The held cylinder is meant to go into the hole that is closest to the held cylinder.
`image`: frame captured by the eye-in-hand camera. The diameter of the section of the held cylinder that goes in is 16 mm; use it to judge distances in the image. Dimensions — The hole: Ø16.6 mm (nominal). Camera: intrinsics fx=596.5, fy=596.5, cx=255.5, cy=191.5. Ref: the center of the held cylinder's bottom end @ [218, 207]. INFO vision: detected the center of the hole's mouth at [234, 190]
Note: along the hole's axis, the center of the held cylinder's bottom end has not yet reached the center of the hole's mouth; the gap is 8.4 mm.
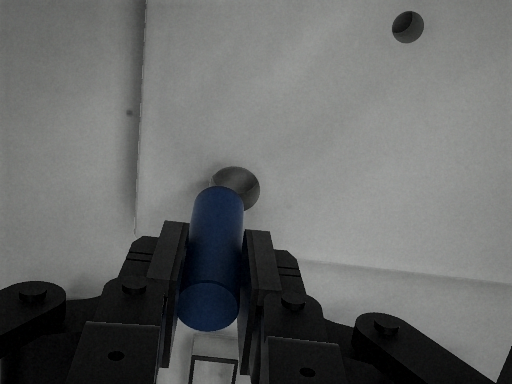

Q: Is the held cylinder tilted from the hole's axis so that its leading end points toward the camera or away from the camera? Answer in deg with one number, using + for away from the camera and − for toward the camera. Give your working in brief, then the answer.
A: Leading end at [218, 207]
30 mm back along its center line: [212, 261]
If it were straight, that would be at [212, 259]
The difference has a component of 1.9 px away from the camera
At about 3.08 px/mm, that's 1.9 / 3.08 = 0.6 mm
Its tail end leans asin(0.6 / 30) = 1° that way, so its leading end points toward the camera
Answer: -1
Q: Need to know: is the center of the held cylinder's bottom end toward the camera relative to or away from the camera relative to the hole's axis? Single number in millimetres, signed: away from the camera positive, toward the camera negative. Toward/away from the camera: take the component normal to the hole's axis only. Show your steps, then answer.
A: Leading end at [218, 207], hole at [234, 190]
Gap along the axis ≈ 8.4 mm
Pushed straight in, it lands at [220, 195]
Its miss has a component of 6.7 px away from the camera
Scale that way ≈ 2.7 px/mm
Offset = 6.7 / 2.7 = 2.5 mm
Answer: 2.5
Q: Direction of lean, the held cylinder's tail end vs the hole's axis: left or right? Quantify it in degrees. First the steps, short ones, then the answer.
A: Leading end at [218, 207]
30 mm back along its center line: [212, 261]
If it were straight, that would be at [212, 259]
The difference has a component of 0.5 px right
At about 3.67 px/mm, that's 0.5 / 3.67 = 0.1 mm
Its tail end leans asin(0.1 / 30) = 0° that way
Answer: 0°
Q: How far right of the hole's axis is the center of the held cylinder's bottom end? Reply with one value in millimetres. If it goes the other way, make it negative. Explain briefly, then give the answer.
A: Leading end at [218, 207], hole at [234, 190]
Gap along the axis ≈ 8.4 mm
Pushed straight in, it lands at [220, 195]
Its miss has a component of 13.4 px left
Scale that way ≈ 3.04 px/mm
Offset = 13.4 / 3.04 = 4.4 mm
Answer: -4.4
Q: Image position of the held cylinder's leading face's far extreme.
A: [216, 228]
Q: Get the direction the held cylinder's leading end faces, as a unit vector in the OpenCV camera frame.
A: [0.00, -0.47, 0.88]
